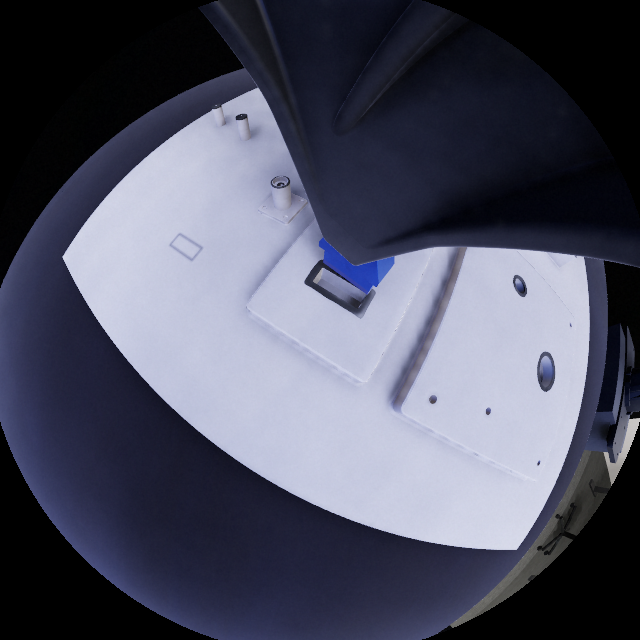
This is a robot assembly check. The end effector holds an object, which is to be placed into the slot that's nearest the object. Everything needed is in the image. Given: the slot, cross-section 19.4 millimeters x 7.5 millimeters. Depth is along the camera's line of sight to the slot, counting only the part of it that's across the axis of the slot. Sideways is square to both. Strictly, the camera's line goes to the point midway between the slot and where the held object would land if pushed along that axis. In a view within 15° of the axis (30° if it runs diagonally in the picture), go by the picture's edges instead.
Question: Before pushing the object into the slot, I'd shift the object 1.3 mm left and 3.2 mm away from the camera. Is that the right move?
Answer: Not yet. That move goes the wrong way. Swing the object's back end 3° towards the camera, pivoting on its lower end. Twist it 7° counterclockwise, as seen from its back end. Shift the object 1.3 mm left and 3.2 mm towards the camera. Then guide it straight in.
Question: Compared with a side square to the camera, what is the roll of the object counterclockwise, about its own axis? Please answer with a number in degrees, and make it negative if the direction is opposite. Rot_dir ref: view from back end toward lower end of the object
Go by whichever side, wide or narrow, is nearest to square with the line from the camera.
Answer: -19
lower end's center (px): x=350, y=271
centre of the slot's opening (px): x=340, y=287
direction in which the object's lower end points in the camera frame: [-0.05, 0.30, 0.95]
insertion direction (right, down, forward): [-0.06, 0.25, 0.97]
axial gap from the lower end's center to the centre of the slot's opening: 7.7 mm
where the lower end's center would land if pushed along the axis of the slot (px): x=346, y=281
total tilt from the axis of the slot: 3°
